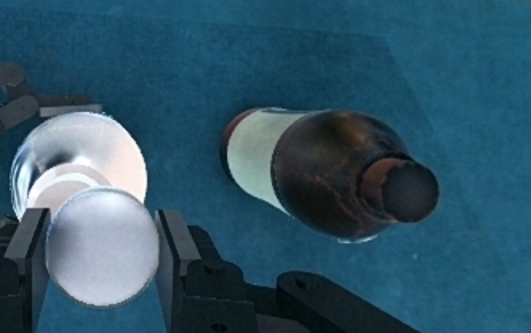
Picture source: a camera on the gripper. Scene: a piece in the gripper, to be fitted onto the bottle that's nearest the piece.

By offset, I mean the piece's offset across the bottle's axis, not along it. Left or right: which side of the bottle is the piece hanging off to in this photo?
right
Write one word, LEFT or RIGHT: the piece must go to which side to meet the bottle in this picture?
LEFT
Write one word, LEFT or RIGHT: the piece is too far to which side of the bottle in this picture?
RIGHT
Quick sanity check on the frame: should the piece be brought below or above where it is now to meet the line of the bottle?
Above
